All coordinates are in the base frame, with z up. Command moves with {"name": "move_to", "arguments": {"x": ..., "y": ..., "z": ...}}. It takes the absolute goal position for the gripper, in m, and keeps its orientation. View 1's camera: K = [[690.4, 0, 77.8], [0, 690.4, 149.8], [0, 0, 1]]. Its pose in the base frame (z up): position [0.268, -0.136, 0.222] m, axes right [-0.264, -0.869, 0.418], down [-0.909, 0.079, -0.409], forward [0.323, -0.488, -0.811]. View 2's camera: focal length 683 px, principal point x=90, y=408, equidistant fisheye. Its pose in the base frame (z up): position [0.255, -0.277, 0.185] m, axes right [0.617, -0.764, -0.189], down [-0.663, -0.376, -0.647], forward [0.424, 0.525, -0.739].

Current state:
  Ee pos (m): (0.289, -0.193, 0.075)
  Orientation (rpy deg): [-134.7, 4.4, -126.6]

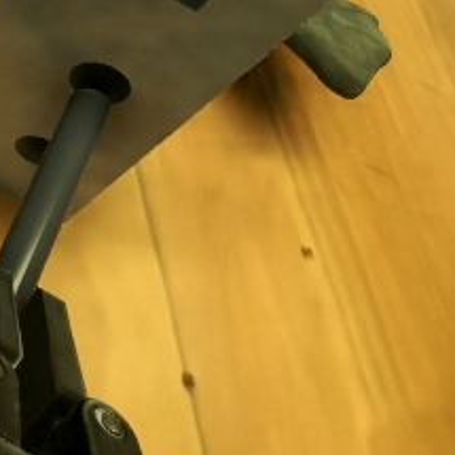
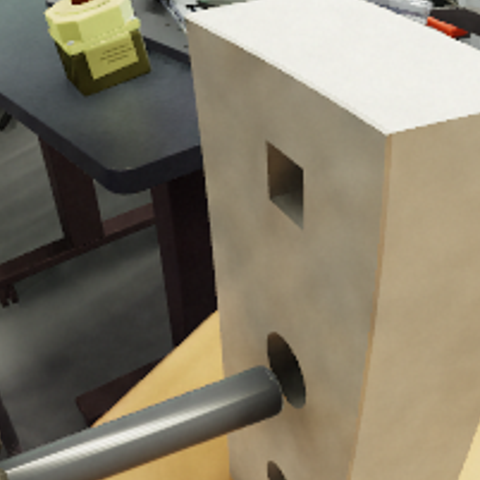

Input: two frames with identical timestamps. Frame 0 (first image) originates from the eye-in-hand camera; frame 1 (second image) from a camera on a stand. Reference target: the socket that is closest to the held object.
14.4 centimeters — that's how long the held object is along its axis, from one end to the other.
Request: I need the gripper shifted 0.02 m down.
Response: {"name": "move_to", "arguments": {"x": 0.289, "y": -0.193, "z": 0.055}}
